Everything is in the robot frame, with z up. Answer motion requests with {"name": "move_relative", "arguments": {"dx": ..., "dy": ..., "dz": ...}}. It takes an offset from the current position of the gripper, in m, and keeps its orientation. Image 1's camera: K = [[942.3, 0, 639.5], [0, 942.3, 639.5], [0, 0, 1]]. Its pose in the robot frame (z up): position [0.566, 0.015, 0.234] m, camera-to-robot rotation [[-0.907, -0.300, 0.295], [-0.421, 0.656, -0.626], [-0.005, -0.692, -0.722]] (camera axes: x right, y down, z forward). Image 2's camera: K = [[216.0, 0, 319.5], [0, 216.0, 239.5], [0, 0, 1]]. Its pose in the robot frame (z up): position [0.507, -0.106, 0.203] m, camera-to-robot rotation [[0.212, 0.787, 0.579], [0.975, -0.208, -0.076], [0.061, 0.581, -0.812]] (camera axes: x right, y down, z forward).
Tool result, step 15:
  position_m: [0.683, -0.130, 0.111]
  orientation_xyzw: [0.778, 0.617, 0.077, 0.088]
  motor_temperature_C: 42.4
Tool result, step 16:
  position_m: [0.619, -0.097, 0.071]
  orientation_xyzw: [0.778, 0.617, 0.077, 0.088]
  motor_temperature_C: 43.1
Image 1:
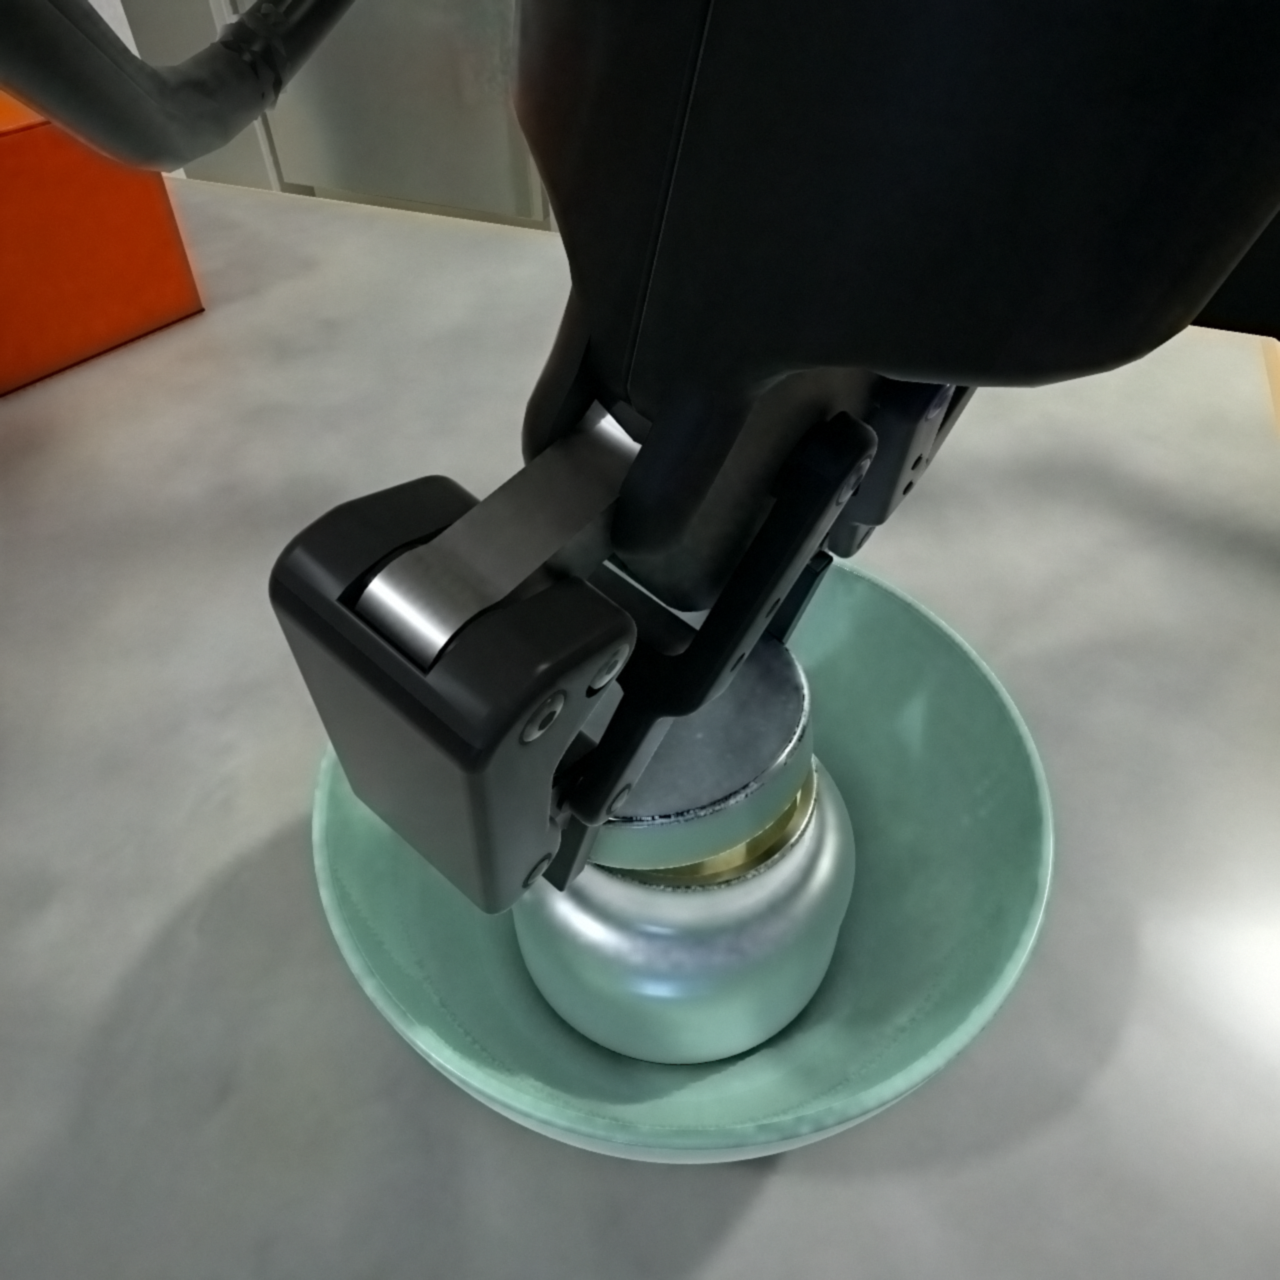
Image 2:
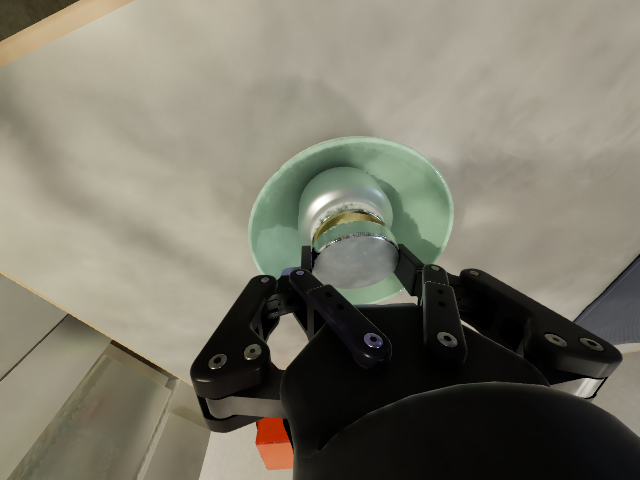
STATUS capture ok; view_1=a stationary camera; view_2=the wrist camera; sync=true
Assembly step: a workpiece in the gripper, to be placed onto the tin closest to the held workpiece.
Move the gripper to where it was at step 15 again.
{"name": "move_relative", "arguments": {"dx": 0.064, "dy": -0.033, "dz": 0.040}}
